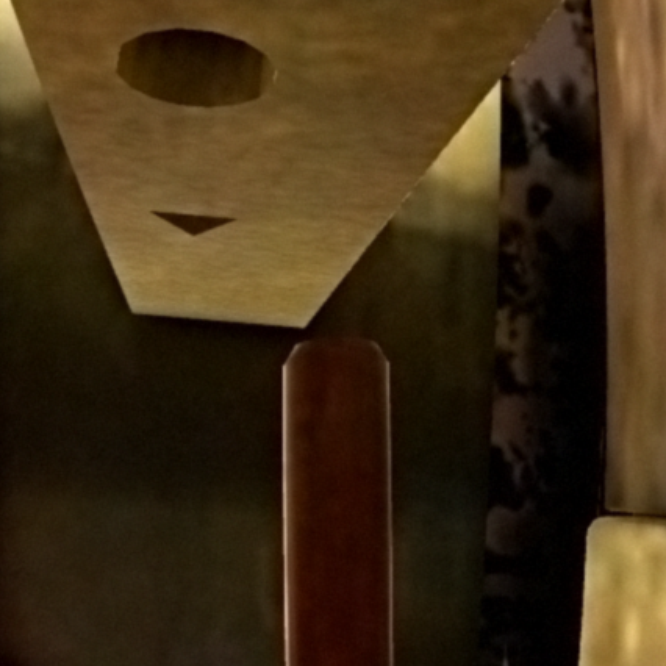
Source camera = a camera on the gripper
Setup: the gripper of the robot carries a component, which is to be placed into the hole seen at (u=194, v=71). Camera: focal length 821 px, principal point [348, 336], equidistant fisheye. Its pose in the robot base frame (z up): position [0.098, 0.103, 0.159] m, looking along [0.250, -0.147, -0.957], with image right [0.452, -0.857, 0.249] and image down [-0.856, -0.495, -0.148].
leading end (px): [336, 344]
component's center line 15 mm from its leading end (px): [337, 523]
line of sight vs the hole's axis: 63 degrees
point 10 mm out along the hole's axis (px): [178, 198]
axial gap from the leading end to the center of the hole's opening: 17 mm
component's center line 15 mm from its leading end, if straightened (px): [326, 522]
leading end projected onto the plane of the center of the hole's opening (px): [347, 154]
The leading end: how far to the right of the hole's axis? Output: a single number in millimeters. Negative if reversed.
+13
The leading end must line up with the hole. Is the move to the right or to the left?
left
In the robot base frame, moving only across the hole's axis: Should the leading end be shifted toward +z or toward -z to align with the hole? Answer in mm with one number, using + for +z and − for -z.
+12
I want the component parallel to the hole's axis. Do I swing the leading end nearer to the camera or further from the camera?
nearer
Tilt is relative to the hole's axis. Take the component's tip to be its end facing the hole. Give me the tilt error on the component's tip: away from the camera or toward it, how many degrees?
Away from the camera, 2°
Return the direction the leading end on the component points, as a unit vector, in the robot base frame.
[0.88, 0.47, -0.04]
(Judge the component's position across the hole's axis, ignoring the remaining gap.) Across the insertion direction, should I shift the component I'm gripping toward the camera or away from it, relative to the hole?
I should shift it toward the camera.
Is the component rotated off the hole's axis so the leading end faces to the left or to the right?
left
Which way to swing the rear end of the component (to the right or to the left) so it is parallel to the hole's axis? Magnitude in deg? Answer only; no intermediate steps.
4 degrees left
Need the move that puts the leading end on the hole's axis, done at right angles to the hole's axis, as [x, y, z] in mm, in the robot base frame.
[-6.1, 13.3, 12.0]
